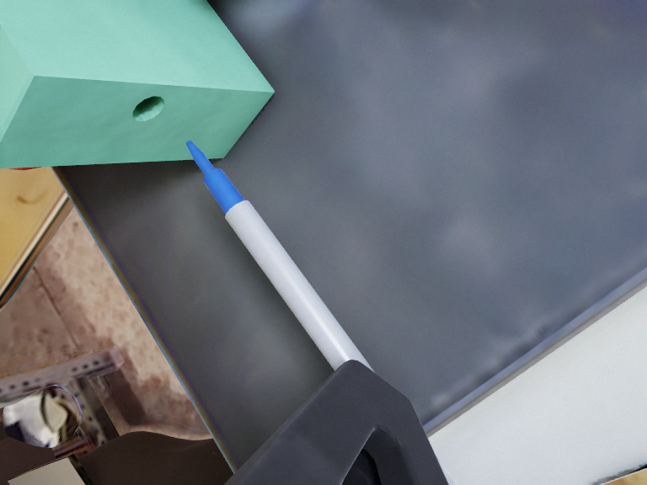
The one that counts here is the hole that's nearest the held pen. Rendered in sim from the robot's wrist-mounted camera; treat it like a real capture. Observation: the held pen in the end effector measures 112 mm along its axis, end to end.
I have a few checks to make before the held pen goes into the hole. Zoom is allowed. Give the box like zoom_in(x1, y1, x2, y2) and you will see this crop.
zoom_in(80, 40, 340, 300)
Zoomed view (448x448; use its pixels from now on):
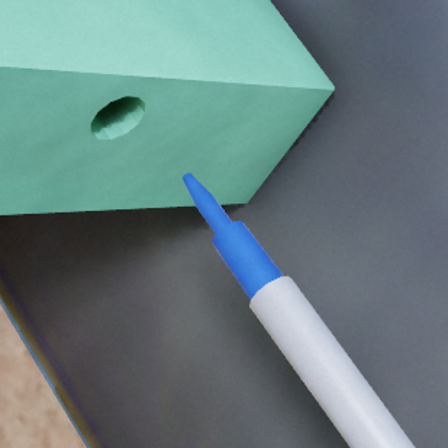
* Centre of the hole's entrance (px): (118, 118)
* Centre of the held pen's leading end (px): (186, 176)
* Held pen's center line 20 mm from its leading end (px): (280, 306)
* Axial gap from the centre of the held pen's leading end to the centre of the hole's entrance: 10.3 mm
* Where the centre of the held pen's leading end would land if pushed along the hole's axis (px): (143, 112)

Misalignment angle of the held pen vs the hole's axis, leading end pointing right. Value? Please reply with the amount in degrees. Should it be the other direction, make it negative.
-1

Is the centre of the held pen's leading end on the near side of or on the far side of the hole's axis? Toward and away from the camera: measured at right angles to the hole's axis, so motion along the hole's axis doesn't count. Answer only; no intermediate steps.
Far side
